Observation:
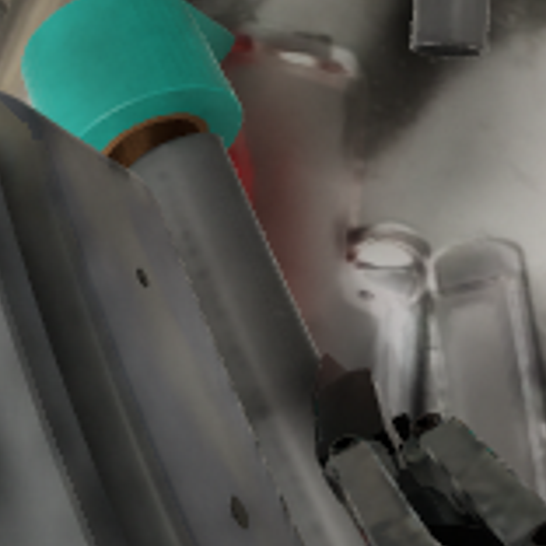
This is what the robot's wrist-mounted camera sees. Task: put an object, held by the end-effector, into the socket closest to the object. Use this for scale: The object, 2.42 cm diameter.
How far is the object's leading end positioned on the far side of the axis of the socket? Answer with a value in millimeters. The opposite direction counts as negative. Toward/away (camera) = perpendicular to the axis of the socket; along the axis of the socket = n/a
-0.2
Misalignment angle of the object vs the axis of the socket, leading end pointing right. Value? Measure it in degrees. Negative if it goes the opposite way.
+3
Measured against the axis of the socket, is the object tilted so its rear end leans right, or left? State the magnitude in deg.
Left, 3 deg
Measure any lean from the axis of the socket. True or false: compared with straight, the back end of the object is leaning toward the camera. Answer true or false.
false
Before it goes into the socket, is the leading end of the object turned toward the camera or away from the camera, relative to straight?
toward
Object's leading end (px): (175, 157)
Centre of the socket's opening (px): (153, 151)
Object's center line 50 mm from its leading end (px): (256, 347)
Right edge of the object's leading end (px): (221, 138)
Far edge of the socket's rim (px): (163, 172)
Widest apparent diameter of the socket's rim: 102 px
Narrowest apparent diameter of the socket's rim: 50 px
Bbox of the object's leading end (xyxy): [128, 132, 221, 179]
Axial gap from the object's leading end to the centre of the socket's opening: 4.1 mm
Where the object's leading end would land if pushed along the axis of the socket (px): (169, 143)
